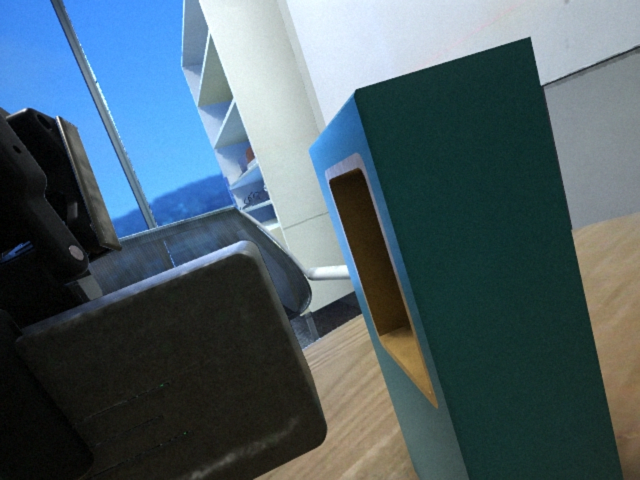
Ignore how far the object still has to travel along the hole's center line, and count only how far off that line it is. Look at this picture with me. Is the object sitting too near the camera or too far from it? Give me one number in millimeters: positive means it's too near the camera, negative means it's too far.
-4.0 mm
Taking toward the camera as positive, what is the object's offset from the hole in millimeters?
-4.0 mm
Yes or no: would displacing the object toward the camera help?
Yes
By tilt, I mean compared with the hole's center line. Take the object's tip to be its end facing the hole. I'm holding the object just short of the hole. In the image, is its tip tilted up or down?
Up
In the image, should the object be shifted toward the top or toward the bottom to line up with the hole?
Toward the top
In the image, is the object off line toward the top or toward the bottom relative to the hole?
Toward the bottom
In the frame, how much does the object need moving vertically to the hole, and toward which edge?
5.0 mm, toward the top edge
